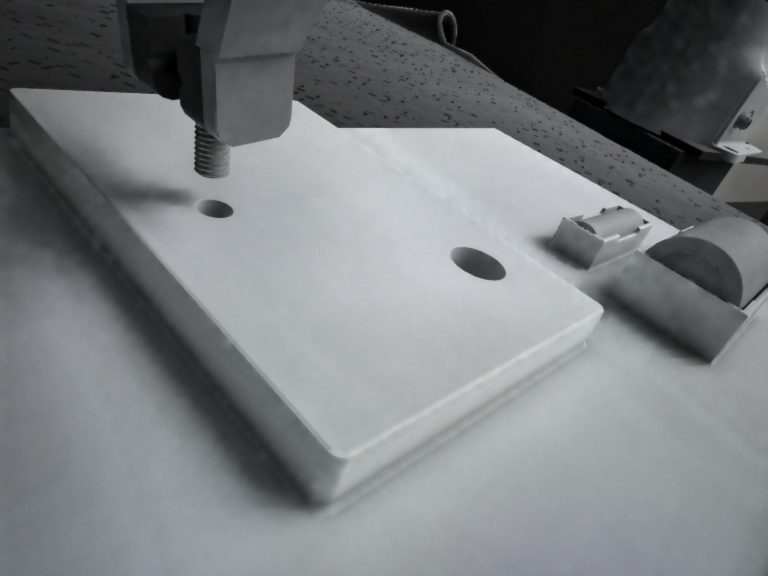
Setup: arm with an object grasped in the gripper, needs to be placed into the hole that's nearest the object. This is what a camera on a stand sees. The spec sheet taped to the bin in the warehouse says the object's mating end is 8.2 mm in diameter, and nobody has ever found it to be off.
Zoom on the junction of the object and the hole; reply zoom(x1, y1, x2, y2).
zoom(140, 120, 280, 260)
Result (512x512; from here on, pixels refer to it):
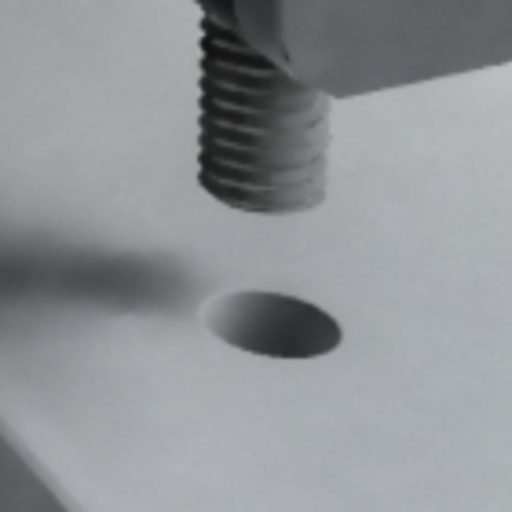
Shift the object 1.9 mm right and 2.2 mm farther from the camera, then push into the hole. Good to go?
No. That move goes the wrong way. Tilt the object's back end 6.2° right, pivoting on its bottom. Move the object 1.9 mm right and 2.2 mm closer to the camera. Then push it straight in.
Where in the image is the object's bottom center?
(262, 189)
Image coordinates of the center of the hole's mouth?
(271, 322)
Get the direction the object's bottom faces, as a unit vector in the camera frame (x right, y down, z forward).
[-0.20, 0.81, 0.55]
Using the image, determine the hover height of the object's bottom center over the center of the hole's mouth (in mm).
8.5
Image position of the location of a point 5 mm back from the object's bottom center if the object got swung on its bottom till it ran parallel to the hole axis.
(273, 119)
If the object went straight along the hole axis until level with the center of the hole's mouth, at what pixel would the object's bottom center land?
(245, 301)
